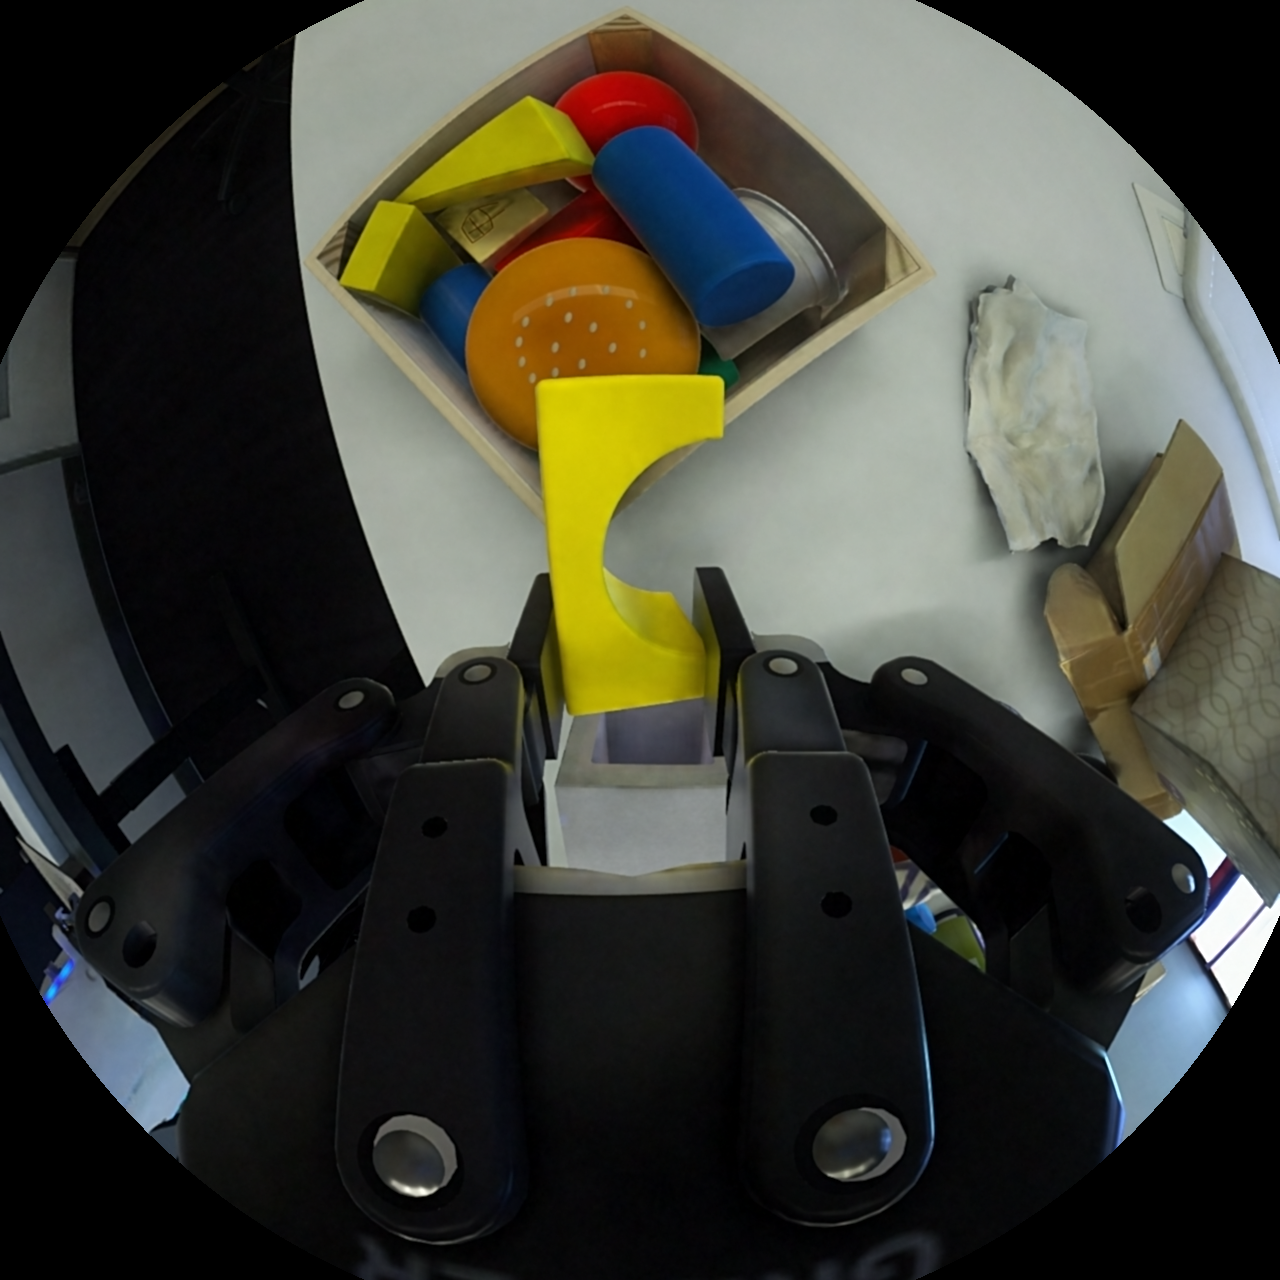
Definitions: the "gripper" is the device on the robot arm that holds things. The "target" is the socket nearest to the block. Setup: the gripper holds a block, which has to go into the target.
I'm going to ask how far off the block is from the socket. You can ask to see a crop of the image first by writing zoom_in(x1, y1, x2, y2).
zoom_in(230, 200, 1000, 970)
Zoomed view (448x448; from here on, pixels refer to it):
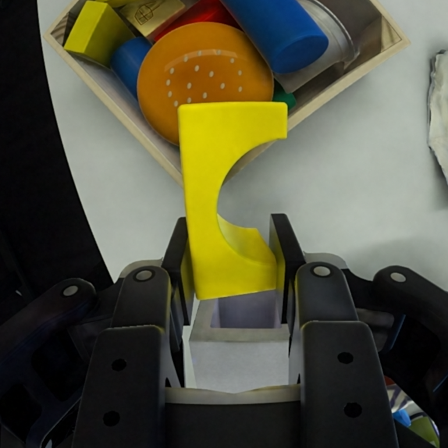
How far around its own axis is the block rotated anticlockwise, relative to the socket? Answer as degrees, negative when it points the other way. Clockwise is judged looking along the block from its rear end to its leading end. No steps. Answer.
15
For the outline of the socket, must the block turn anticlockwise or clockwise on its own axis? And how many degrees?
15° clockwise
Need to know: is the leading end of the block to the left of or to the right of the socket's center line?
left
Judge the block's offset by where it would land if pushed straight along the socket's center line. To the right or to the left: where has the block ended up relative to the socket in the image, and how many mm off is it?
To the left, 7 mm
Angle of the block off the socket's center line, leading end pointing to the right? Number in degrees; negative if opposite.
0
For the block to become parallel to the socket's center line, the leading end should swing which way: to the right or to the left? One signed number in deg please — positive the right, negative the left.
0
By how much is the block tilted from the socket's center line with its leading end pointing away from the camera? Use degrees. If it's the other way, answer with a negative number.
6
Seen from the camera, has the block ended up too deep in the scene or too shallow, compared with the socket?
Too shallow
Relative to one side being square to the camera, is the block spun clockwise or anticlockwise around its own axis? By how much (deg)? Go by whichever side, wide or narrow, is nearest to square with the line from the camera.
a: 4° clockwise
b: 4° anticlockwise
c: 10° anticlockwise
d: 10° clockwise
c
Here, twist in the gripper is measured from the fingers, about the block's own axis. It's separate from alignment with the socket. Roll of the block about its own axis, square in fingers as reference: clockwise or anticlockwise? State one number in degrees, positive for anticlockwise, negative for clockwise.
11
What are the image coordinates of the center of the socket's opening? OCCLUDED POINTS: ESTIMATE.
[246, 307]
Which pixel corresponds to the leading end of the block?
[230, 271]
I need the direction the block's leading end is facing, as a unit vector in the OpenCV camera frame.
[0.02, 0.86, 0.51]
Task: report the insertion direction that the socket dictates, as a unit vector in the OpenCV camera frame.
[0.02, 0.91, 0.40]
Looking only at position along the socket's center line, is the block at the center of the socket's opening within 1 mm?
no
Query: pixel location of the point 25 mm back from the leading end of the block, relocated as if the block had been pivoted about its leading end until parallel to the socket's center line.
[227, 206]
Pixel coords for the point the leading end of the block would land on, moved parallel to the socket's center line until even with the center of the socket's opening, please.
[232, 329]
